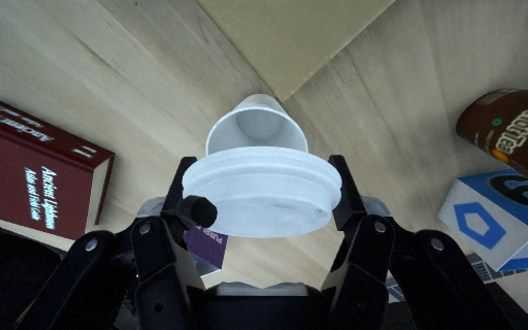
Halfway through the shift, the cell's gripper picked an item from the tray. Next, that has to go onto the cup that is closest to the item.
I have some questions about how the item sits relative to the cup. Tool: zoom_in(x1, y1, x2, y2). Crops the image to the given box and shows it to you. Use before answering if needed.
zoom_in(160, 80, 390, 310)
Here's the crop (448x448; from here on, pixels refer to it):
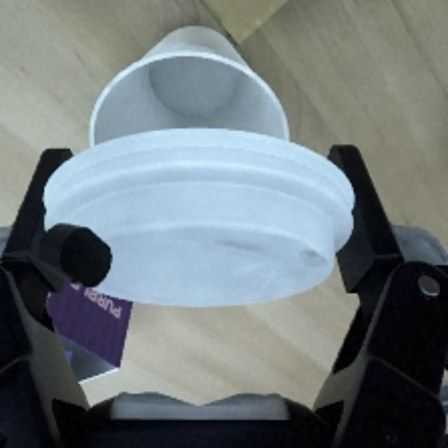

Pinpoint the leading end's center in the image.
(199, 224)

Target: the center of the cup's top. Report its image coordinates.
(189, 151)

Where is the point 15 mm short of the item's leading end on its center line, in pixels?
(199, 277)

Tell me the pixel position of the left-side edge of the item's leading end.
(52, 220)

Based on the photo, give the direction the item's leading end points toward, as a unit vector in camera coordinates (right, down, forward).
[0.00, -0.82, 0.57]

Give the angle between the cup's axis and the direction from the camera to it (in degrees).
32°

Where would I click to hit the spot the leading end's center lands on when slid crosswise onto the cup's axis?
(183, 224)

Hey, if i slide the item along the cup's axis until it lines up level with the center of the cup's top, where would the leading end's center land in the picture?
(201, 151)

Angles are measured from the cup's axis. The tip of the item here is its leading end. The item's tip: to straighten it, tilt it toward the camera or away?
Away, by 21°.

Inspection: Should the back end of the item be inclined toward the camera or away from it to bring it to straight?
The back end should be inclined 21° toward the camera.

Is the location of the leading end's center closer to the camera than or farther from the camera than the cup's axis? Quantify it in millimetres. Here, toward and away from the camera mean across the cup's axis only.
Closer, 0.4 mm

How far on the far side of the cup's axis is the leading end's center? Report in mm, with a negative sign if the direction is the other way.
-0.4

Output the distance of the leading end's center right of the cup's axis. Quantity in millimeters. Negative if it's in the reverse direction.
4.5

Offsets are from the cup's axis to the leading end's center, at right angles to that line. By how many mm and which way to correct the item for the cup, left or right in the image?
4.5 mm left

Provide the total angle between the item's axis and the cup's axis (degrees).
21°
